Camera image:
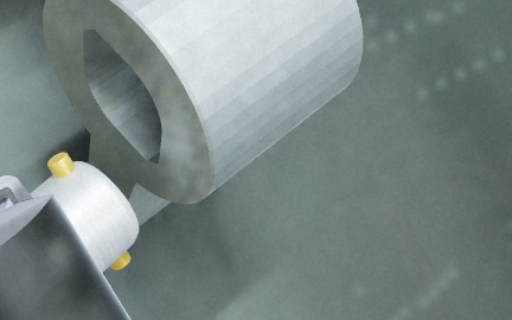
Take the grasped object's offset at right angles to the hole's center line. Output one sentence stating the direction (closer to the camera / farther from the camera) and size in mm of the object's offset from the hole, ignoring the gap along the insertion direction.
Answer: The object is 12.5 mm farther from the camera.
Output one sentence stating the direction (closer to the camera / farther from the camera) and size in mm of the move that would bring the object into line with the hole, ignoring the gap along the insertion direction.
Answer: Move it 12.5 mm closer to the camera.
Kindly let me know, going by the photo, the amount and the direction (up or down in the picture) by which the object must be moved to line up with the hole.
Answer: Up, 13.5 mm
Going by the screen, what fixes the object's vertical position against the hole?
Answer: Bring it higher
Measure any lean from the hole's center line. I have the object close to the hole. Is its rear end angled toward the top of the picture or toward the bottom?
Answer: Bottom
